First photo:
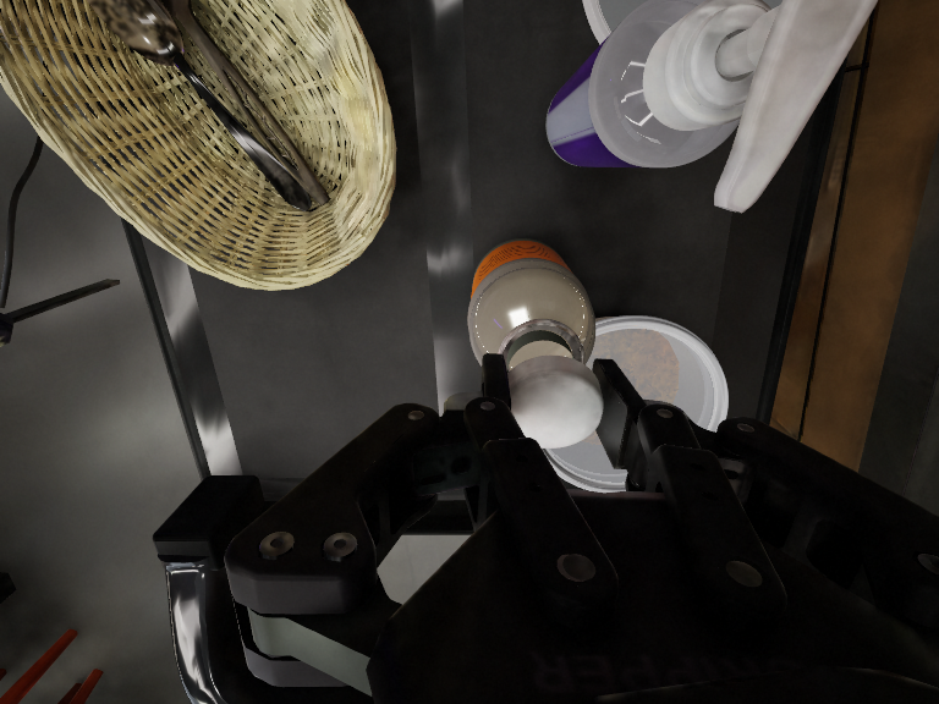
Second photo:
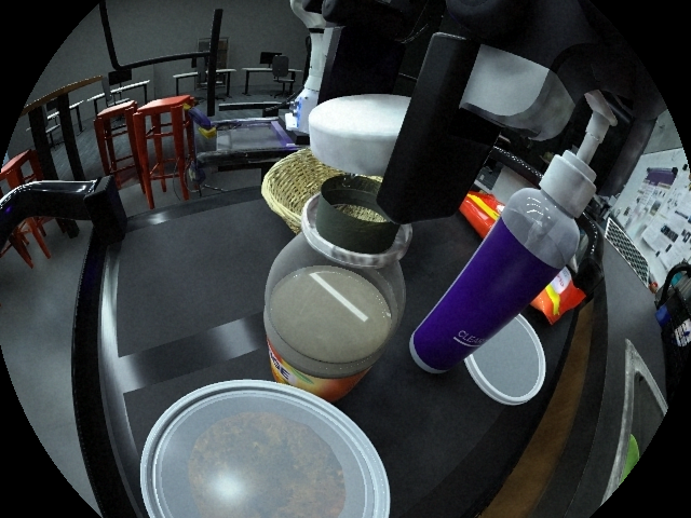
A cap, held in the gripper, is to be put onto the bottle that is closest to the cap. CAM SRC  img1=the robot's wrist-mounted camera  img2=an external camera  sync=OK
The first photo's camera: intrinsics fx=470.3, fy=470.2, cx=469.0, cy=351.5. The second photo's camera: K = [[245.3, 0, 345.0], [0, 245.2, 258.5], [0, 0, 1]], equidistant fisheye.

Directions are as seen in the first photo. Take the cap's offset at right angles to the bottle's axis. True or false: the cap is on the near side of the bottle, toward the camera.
False
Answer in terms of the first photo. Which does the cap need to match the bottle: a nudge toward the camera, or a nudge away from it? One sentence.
It needs a nudge toward the camera.
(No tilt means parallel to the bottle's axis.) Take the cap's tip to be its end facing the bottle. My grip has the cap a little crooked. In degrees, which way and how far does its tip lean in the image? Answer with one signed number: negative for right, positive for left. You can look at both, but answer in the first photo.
-5.0°
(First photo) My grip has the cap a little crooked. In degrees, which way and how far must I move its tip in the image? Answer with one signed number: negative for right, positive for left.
5.0°
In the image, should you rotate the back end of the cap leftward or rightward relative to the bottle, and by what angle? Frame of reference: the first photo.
Rightward, 5.0°
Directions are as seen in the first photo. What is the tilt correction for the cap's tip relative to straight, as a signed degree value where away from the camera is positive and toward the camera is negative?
+14.8°
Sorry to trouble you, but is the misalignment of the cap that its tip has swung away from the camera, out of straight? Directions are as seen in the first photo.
No
